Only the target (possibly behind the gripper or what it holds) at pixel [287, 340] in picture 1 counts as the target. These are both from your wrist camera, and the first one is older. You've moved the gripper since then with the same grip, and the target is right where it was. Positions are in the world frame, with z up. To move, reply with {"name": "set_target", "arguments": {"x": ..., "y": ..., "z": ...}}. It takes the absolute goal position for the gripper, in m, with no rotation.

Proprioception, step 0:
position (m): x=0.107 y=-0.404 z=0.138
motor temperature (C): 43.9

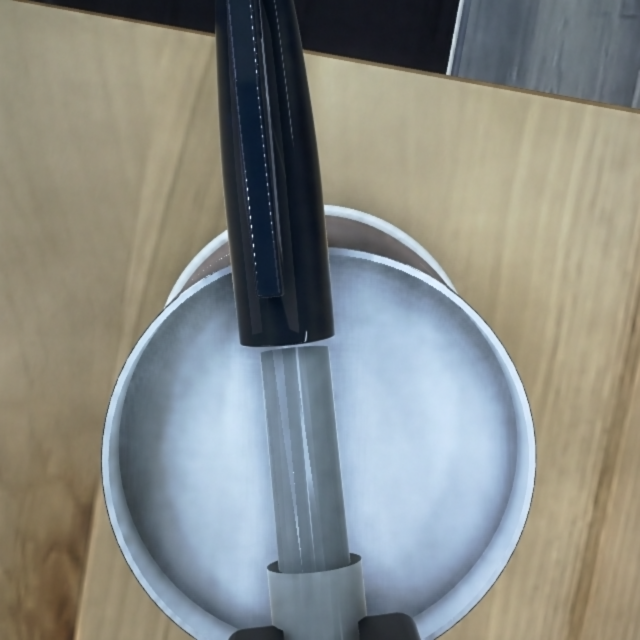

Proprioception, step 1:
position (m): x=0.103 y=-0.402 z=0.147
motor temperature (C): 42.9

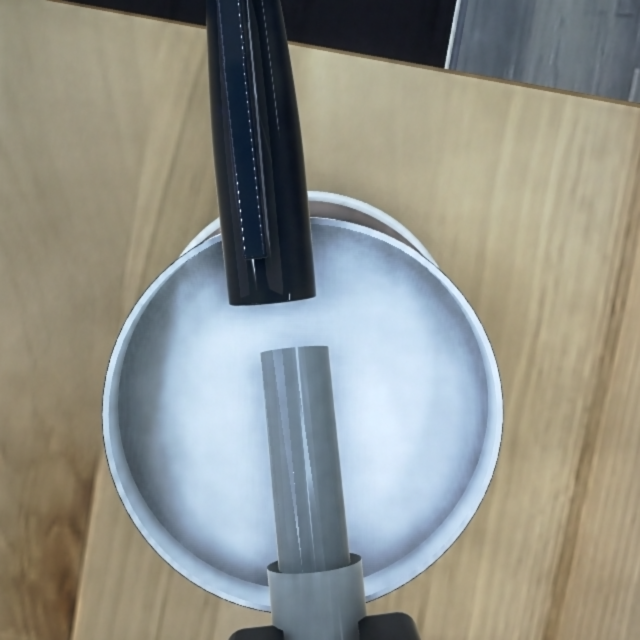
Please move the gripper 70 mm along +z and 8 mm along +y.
{"name": "set_target", "arguments": {"x": 0.103, "y": -0.394, "z": 0.217}}

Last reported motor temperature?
42.9 C

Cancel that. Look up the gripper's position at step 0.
x=0.107 y=-0.404 z=0.138
